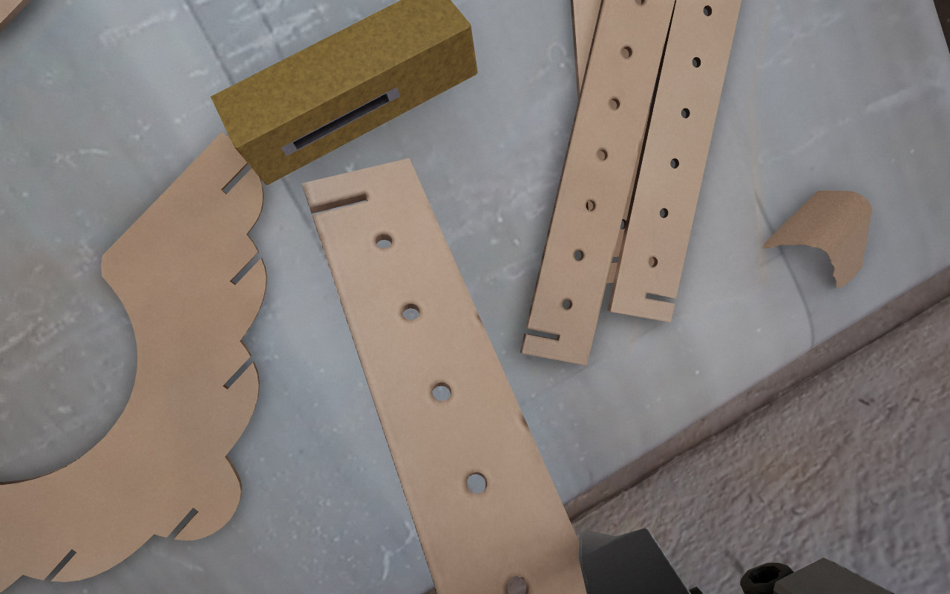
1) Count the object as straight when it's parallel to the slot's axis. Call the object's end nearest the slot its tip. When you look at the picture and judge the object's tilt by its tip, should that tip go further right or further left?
The tip should go further left.
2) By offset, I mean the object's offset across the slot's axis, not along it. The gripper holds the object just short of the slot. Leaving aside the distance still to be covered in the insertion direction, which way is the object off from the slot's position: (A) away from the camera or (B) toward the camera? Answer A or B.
B
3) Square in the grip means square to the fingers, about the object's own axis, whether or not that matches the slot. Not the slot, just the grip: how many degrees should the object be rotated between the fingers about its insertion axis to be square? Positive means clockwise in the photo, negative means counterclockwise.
-18°
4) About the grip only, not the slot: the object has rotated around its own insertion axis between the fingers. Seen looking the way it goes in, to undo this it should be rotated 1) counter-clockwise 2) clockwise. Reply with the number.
1
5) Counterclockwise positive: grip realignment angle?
+18°
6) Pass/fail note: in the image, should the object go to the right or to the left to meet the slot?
To the right
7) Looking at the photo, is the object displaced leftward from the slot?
Yes
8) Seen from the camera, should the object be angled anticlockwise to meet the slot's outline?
Yes
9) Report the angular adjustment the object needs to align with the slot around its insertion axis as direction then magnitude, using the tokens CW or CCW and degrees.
CCW 14
